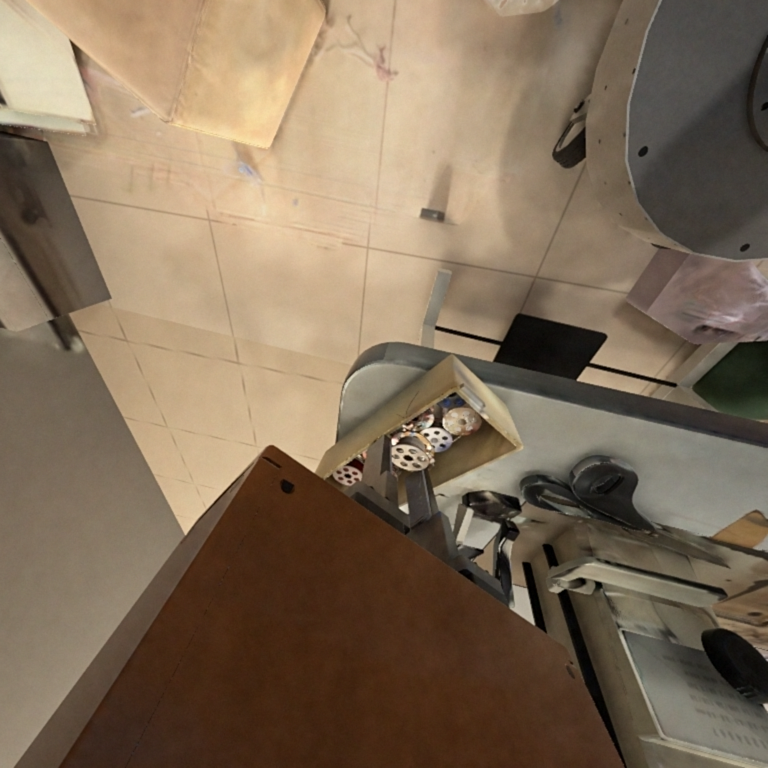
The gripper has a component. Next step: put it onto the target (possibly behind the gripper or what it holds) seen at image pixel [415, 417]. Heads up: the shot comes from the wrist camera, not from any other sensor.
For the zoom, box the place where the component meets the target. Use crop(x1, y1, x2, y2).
crop(360, 360, 460, 460)
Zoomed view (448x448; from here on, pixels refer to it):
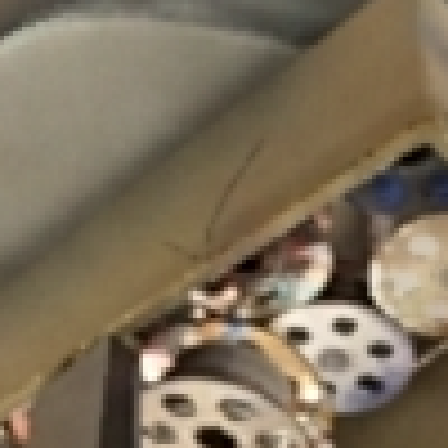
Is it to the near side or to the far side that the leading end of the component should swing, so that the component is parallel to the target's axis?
far side
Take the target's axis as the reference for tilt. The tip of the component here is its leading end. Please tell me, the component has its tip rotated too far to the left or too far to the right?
Too far to the right.
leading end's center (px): x=230, y=376
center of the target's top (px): x=246, y=257
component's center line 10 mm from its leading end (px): x=216, y=433
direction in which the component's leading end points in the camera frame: [0.27, -0.64, 0.72]
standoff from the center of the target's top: 23.4 mm
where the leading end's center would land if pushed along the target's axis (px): x=242, y=266
